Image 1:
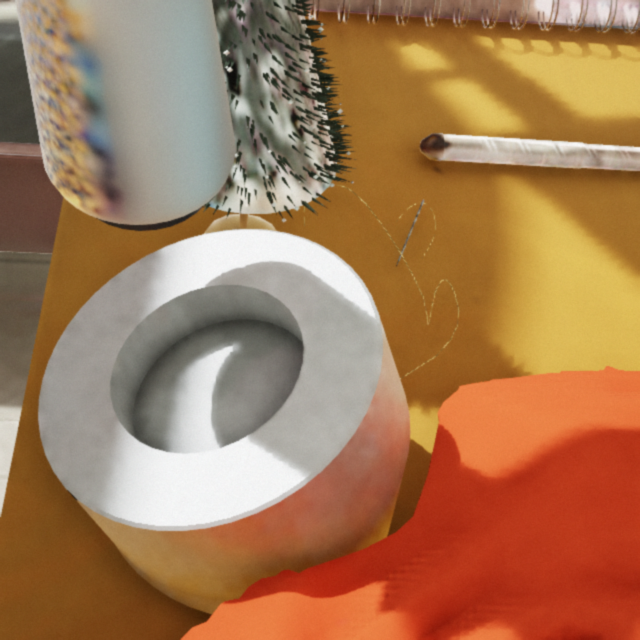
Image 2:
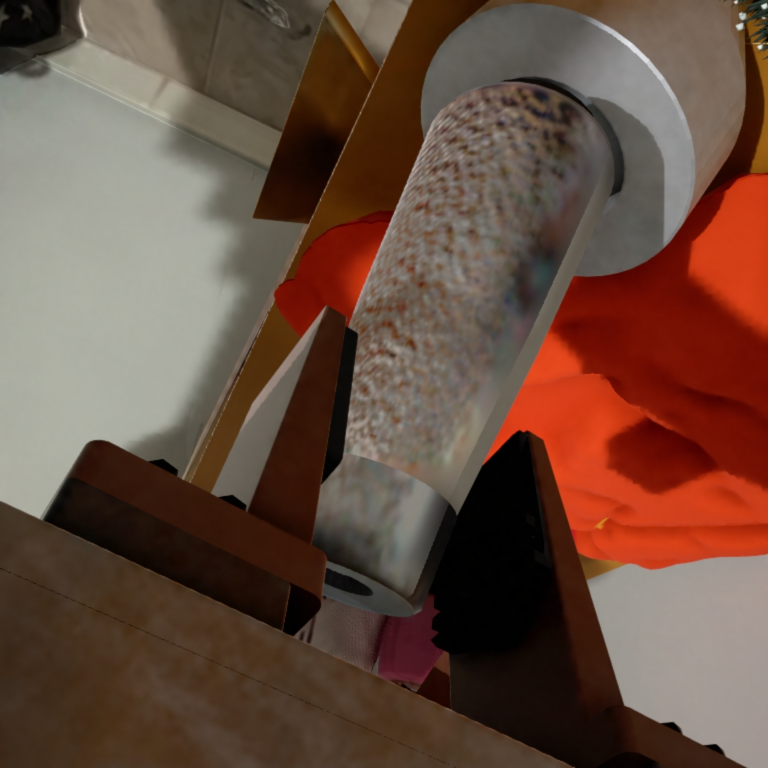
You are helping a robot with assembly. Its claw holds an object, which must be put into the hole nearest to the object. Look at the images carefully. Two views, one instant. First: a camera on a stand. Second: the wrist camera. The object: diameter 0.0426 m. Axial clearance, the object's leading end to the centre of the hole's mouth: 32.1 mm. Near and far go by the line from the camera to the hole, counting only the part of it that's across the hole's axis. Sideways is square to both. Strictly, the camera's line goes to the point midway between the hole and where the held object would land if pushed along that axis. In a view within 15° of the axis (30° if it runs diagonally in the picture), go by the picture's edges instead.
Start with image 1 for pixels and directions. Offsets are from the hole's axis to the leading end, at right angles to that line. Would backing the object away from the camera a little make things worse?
Yes
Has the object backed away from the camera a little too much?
Yes
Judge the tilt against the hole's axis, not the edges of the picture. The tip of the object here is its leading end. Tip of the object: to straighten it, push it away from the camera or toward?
Toward
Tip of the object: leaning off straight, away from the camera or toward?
Away
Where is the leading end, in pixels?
(145, 181)
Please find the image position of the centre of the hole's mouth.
(205, 364)
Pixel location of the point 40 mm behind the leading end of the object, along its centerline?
(123, 43)
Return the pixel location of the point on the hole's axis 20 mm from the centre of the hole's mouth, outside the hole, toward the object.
(177, 314)
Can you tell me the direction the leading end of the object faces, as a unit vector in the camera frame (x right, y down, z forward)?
[-0.01, 0.60, 0.80]
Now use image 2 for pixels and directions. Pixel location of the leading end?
(530, 135)
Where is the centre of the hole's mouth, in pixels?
(544, 157)
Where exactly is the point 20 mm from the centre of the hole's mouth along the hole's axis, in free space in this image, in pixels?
(509, 196)
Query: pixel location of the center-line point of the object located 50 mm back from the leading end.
(459, 303)
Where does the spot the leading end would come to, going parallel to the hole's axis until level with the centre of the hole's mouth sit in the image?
(592, 68)
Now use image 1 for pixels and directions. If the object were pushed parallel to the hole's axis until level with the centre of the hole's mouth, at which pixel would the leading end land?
(190, 267)
